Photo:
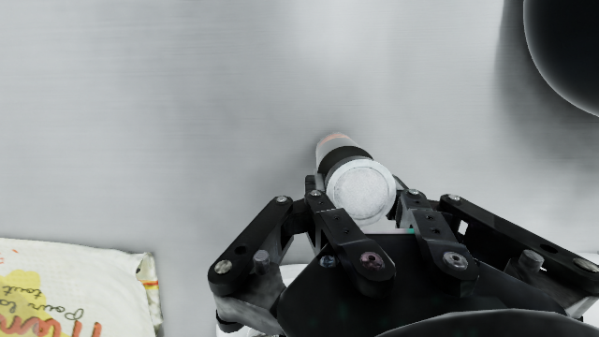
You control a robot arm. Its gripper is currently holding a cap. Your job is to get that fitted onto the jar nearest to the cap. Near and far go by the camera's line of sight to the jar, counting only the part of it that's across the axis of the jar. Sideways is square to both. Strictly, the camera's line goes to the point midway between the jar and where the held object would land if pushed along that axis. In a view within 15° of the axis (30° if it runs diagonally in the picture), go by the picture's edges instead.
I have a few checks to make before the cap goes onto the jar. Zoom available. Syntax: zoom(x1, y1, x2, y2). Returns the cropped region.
zoom(300, 130, 440, 270)
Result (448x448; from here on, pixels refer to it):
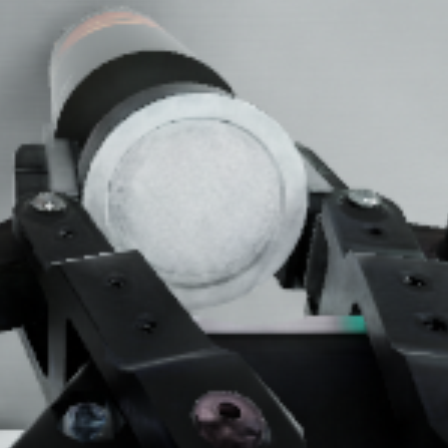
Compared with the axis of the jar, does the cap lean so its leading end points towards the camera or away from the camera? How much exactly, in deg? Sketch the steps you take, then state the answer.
Leading end at x=178, y=184
10 mm back along its center line: x=191, y=200
If it were straight, that would be at x=188, y=203
The difference has a component of 1.1 px towards the camera
At about 5.14 px/mm, that's 1.1 / 5.14 = 0.2 mm
Its tail end leans asin(0.2 / 10) = 1° that way, so its leading end points away from the camera
Answer: away, 1 degree
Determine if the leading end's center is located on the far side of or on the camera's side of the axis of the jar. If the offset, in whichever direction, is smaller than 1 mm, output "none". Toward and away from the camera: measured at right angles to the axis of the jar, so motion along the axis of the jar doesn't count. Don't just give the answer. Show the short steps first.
Leading end at x=178, y=184, jar at x=150, y=145
Gap along the axis ≈ 11.3 mm
Pushed straight on, it lands at x=168, y=166
Its miss has a component of 27.5 px away from the camera
Scale that way ≈ 4.53 px/mm
Offset = 27.5 / 4.53 = 6.1 mm
Answer: far side
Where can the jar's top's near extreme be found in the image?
x=106, y=61
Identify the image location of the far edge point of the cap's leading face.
x=222, y=269
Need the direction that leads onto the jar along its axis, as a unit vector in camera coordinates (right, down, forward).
[0.06, -0.26, 0.96]
